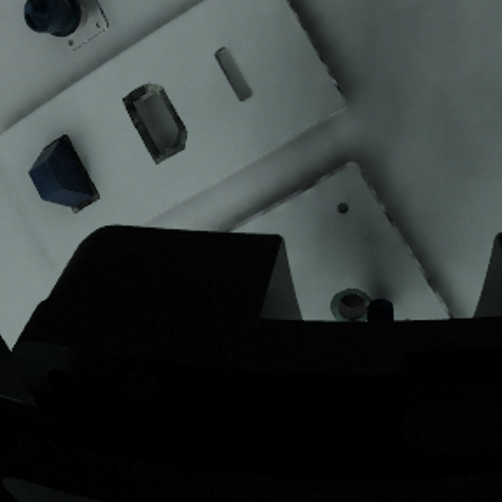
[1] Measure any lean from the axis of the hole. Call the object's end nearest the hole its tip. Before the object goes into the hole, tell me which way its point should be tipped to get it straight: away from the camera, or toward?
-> Away
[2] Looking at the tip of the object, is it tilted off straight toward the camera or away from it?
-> Toward
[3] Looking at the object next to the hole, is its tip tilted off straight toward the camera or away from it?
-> Its tip is tilted off toward the camera.
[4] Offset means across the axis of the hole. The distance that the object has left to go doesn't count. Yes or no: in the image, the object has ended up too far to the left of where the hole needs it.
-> No
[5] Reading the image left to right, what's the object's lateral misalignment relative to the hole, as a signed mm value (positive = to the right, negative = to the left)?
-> +8.6 mm
